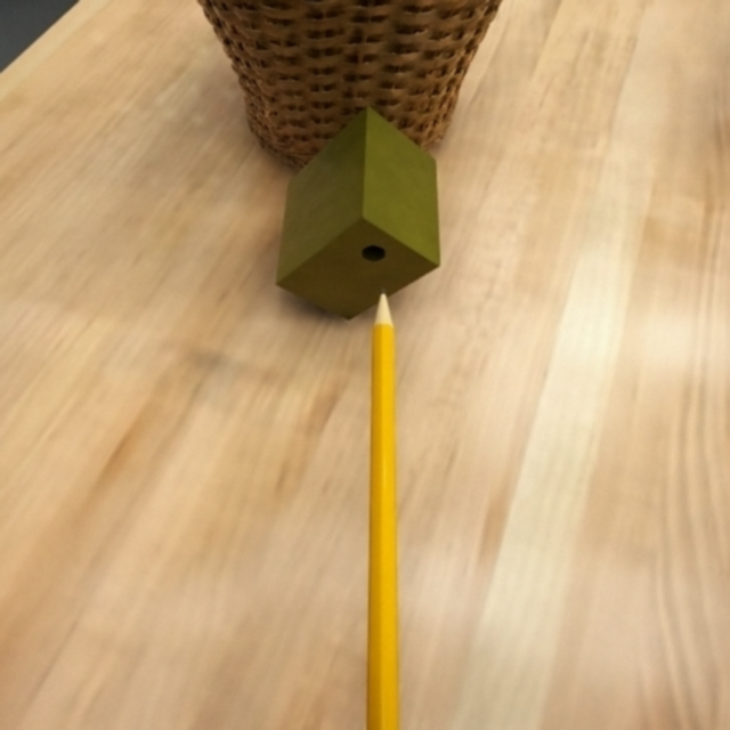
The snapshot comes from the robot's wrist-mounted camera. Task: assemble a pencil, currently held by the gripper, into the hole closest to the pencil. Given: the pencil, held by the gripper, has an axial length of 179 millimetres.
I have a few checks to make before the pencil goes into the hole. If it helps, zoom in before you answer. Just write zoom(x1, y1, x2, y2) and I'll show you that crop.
zoom(250, 170, 460, 380)
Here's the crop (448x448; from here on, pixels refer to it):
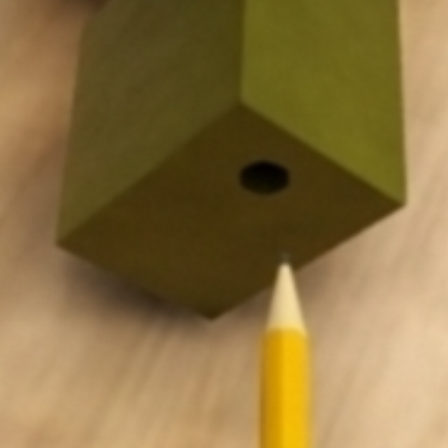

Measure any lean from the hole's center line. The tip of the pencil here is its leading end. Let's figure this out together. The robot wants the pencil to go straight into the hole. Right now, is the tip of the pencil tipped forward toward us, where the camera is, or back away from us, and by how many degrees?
Back away from us, 6 degrees.

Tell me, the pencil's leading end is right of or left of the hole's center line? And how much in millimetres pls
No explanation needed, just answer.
3.8 mm right

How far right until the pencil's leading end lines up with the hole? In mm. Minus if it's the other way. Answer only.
-3.8

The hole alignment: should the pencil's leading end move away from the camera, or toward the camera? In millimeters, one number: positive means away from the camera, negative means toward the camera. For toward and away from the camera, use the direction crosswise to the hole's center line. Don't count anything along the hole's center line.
6.5

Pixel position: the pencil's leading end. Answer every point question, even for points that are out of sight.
(284, 253)

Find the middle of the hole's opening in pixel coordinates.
(264, 178)

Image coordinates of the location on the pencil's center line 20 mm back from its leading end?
(284, 352)

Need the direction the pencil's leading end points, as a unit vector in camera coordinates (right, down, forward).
[0.02, -0.83, 0.55]

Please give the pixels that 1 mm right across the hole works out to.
5.7

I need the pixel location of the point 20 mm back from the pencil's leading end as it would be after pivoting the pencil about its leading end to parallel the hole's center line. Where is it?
(282, 359)

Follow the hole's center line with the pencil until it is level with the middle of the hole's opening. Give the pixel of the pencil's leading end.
(286, 154)
